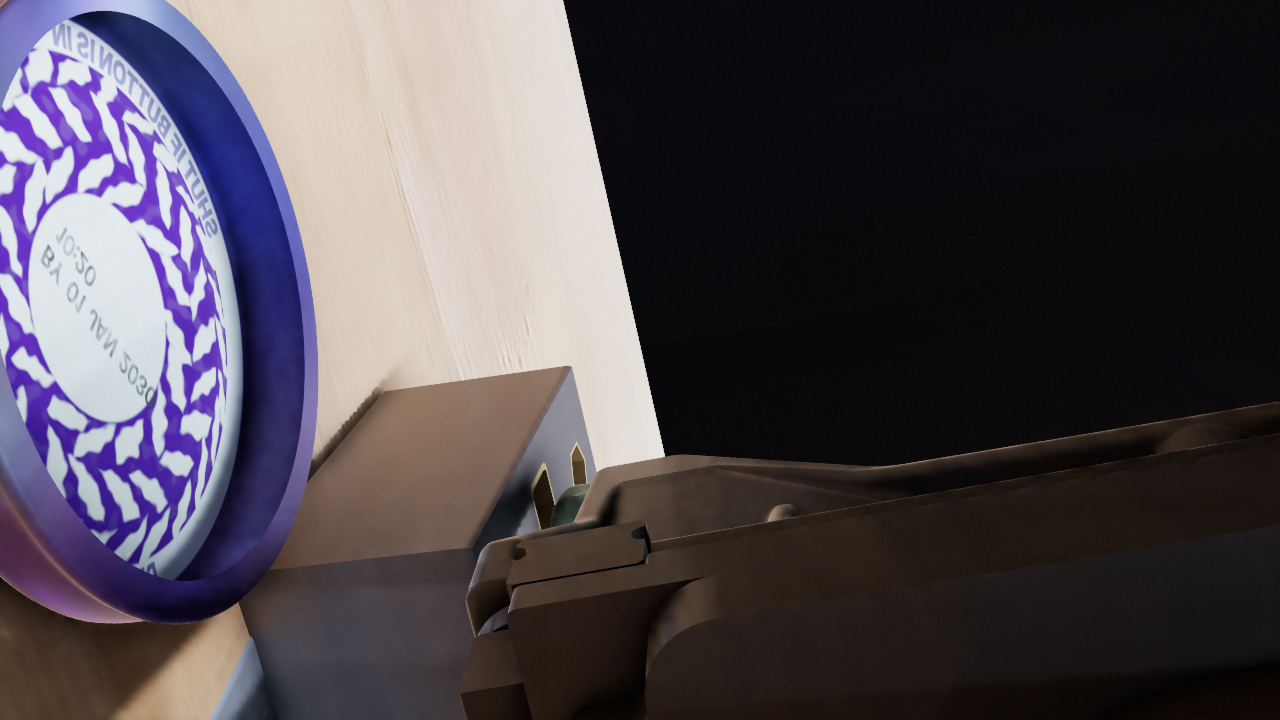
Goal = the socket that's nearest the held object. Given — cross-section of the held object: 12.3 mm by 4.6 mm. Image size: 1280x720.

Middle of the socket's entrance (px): (551, 531)
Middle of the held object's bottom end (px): (557, 535)
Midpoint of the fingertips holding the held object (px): (655, 512)
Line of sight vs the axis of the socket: 73 degrees
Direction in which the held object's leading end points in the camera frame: [-0.97, 0.15, 0.21]
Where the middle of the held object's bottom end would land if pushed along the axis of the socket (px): (546, 536)
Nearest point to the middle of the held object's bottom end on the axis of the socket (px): (562, 530)
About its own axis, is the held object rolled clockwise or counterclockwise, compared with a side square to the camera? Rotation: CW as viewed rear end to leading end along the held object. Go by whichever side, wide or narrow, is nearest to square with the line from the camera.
Counterclockwise
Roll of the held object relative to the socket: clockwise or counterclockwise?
Clockwise
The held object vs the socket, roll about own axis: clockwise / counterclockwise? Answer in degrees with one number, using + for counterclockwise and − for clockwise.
-2
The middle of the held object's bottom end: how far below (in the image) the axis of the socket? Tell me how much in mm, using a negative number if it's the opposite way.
0.6
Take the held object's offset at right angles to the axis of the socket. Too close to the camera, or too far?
Too close.
